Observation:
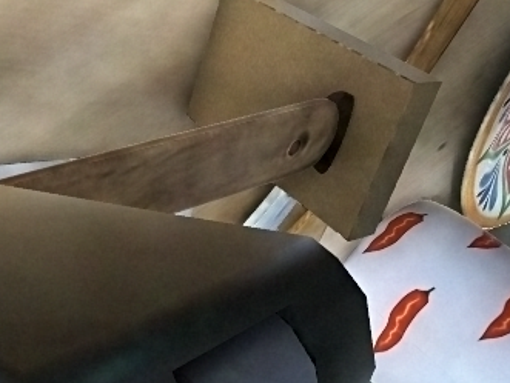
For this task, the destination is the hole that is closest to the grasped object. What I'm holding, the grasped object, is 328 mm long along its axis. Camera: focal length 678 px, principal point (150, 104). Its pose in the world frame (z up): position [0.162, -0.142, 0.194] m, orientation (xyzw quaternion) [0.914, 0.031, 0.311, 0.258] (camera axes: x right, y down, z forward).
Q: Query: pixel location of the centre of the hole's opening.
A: (327, 129)
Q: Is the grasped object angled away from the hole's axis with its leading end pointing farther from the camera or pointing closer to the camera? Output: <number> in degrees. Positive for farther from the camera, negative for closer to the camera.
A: 5
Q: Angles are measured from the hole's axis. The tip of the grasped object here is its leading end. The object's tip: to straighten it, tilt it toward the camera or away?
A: Toward, by 5°.
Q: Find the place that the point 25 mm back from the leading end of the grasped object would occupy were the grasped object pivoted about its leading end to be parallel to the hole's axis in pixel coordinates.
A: (274, 135)
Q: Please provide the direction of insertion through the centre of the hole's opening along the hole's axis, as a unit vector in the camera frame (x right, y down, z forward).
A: [0.79, -0.06, 0.61]
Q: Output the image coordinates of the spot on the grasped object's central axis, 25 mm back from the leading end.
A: (280, 140)
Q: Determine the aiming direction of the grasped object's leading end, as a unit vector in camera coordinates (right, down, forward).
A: [0.72, -0.13, 0.68]
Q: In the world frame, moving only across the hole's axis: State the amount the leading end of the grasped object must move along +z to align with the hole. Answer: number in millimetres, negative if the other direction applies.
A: 0.0
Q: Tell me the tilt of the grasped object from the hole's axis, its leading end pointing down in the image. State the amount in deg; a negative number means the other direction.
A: -4
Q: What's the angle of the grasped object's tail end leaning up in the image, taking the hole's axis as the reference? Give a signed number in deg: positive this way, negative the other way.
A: -4
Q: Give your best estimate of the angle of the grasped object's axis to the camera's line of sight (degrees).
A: 34
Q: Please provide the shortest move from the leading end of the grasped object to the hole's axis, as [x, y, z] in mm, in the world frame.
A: [0.0, -0.7, 0.0]
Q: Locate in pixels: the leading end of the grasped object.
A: (323, 129)
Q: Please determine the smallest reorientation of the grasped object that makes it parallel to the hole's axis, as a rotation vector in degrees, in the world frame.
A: [0, -7, 0]
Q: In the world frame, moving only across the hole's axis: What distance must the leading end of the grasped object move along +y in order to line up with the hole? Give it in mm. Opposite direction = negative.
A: -0.7
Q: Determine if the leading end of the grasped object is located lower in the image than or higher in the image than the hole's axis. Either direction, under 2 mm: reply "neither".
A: neither
